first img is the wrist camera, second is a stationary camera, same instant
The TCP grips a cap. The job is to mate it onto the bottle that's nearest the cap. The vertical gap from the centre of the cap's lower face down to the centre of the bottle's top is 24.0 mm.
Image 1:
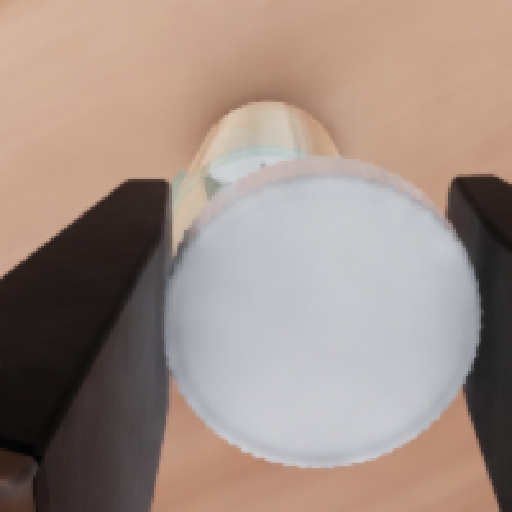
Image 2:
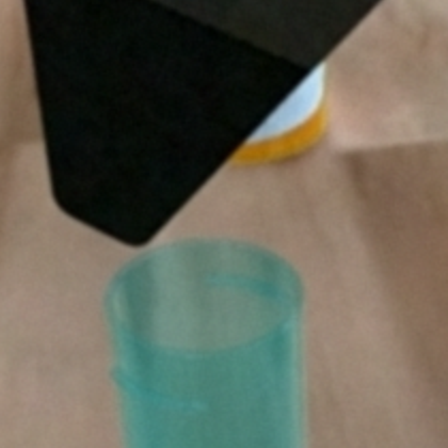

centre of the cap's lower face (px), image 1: (318, 302)
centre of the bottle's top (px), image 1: (267, 252)
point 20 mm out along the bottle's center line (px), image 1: (266, 298)
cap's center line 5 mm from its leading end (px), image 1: (322, 322)
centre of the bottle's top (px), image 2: (203, 293)
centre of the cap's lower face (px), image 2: (199, 88)
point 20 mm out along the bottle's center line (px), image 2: (191, 140)
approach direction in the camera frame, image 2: [0.09, 0.89, 0.44]
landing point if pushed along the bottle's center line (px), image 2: (212, 270)
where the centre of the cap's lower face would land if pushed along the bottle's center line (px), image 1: (309, 245)
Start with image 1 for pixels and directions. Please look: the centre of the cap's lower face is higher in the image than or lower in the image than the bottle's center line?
higher
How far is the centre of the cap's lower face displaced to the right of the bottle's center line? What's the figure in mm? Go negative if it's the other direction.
4.5
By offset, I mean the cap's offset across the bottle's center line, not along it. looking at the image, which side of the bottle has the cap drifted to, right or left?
right
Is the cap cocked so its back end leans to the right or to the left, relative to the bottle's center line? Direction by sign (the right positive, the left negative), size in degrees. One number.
1
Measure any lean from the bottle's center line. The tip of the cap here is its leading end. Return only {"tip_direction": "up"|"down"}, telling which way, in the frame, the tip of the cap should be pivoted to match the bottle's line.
{"tip_direction": "down"}
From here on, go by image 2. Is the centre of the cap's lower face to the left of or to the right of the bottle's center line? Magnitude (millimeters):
right, 1.2 mm
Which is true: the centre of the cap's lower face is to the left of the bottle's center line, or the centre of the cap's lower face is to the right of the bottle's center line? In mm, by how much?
right, 1.2 mm
